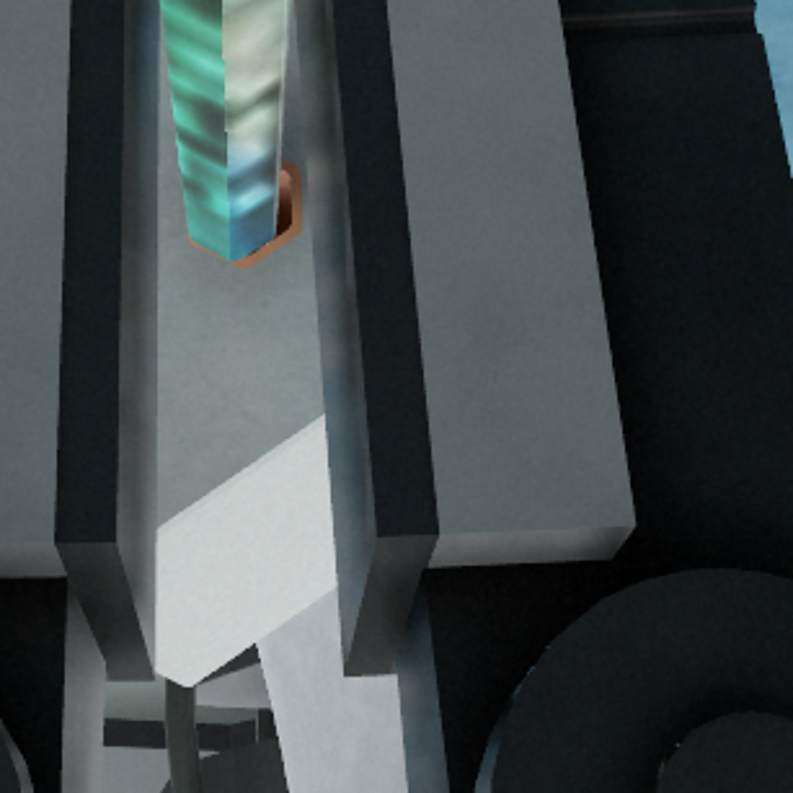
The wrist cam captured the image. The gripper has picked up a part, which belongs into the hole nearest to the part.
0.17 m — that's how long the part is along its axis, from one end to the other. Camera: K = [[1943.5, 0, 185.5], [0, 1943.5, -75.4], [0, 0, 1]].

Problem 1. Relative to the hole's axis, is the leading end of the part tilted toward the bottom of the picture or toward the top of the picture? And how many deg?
Up, 7°

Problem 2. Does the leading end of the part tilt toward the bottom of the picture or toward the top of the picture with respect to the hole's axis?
Up

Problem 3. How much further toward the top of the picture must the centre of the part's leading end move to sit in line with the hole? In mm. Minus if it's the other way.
2.0

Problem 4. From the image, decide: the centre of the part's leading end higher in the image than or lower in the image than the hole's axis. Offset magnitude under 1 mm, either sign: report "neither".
Lower

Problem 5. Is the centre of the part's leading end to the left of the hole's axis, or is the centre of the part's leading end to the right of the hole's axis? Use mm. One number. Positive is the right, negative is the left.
-0.1

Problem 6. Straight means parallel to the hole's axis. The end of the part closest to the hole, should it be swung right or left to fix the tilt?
It should be swung right.

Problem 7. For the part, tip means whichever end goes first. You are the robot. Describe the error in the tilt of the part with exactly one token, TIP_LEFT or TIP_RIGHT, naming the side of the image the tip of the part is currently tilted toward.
TIP_LEFT
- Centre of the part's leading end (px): [232, 214]
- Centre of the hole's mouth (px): [244, 204]
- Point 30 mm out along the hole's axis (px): [128, 50]
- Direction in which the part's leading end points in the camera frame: [0.03, 0.37, 0.93]
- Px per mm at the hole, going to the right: 12.3
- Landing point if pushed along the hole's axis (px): [243, 229]
